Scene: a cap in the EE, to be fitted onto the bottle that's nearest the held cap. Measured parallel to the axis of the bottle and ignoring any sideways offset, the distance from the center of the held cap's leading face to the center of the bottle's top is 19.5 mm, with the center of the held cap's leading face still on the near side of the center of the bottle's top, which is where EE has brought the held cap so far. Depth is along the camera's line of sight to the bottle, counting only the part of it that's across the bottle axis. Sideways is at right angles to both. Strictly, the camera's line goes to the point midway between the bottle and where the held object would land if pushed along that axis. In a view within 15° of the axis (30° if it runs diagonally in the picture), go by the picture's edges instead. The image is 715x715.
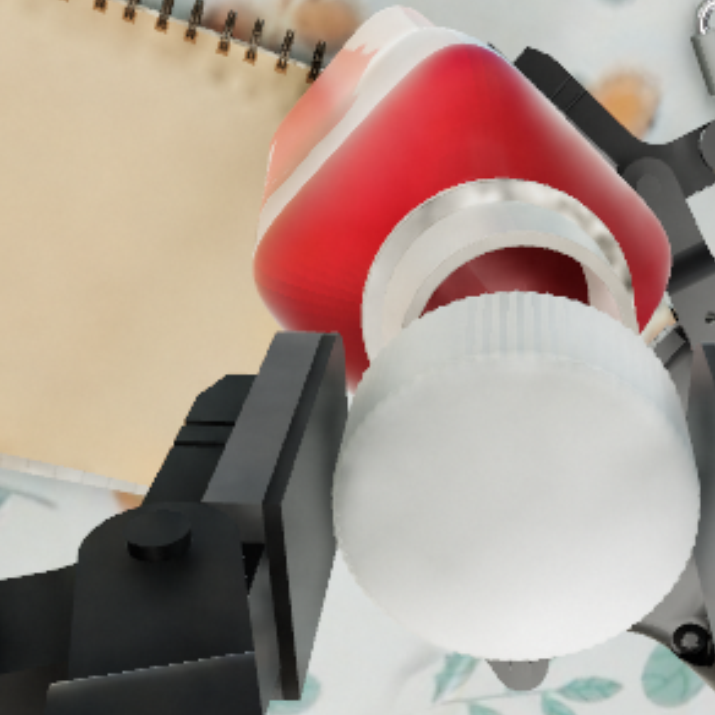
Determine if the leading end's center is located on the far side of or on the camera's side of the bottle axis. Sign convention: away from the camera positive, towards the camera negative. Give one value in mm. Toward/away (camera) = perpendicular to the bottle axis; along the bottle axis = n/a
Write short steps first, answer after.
Leading end at (517, 446), bottle at (521, 353)
Gap along the axis ≈ 19.5 mm
Pushed straight on, it lands at (491, 391)
Its miss has a component of 20.3 px away from the camera
Scale that way ≈ 6.9 px/mm
Offset = 20.3 / 6.9 = 2.9 mm
Answer: 2.9

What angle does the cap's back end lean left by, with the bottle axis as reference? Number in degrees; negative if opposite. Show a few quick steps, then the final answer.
Leading end at (517, 446)
10 mm back along its center line: (517, 491)
If it were straight, that would be at (533, 480)
The difference has a component of 19.4 px left
At about 8.84 px/mm, that's 19.4 / 8.84 = 2.2 mm
Its back end leans asin(2.2 / 10) = 13° that way, so its leading end points right
Answer: 13
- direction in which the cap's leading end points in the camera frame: [-0.04, -0.51, 0.86]
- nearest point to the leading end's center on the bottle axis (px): (551, 404)
